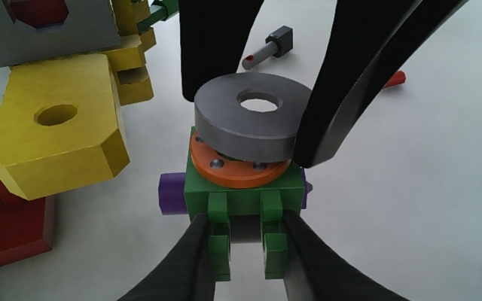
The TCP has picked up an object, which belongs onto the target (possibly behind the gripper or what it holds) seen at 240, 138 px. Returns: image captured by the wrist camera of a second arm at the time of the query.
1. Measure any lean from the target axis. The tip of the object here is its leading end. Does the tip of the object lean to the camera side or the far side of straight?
It leans to the camera side, by 6°.

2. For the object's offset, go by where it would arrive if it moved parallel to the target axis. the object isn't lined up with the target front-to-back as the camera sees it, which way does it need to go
forward, toward the camera

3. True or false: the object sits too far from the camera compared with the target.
True

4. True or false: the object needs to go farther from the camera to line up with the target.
False

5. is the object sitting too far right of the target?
yes

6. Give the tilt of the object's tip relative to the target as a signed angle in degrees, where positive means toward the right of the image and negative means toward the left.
-6°
